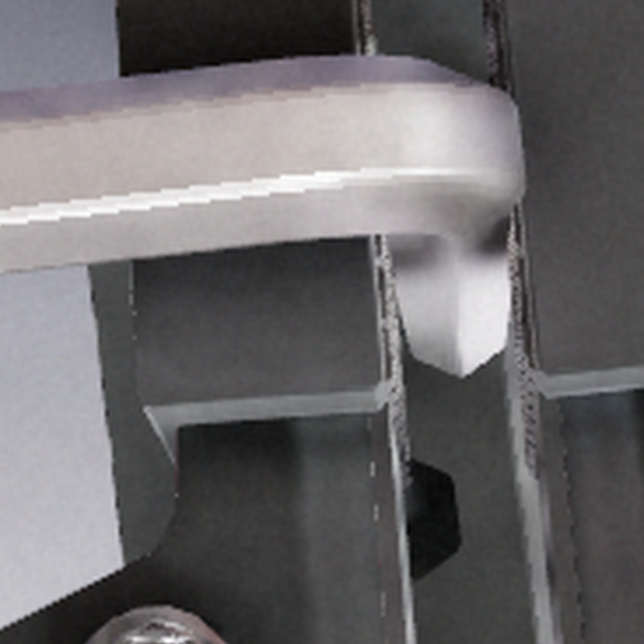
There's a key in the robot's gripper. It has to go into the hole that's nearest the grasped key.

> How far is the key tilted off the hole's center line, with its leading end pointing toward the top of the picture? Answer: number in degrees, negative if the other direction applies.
-8
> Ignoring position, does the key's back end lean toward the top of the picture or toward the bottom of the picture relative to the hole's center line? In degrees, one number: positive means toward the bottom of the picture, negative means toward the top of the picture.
-8
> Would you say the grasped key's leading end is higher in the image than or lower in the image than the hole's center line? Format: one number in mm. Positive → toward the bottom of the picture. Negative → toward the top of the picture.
-9.9
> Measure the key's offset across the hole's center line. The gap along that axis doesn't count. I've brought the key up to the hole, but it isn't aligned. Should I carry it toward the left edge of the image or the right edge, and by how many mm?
The left edge, 3.3 mm
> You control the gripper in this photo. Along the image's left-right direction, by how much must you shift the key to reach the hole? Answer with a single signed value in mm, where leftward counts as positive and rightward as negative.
+3.3 mm
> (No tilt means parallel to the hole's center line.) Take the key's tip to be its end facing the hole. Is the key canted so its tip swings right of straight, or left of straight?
Left
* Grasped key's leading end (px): (455, 324)
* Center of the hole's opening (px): (395, 519)
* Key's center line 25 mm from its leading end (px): (452, 276)
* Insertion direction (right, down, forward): [0.19, 0.05, 0.98]
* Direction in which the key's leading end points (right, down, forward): [0.01, 0.19, 0.98]
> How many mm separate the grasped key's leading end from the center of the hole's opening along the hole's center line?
Can't tell exactly from nearly end-on: probably 0 to 11 mm. A look from the side would settle it.
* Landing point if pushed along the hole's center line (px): (458, 323)
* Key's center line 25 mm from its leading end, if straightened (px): (345, 353)
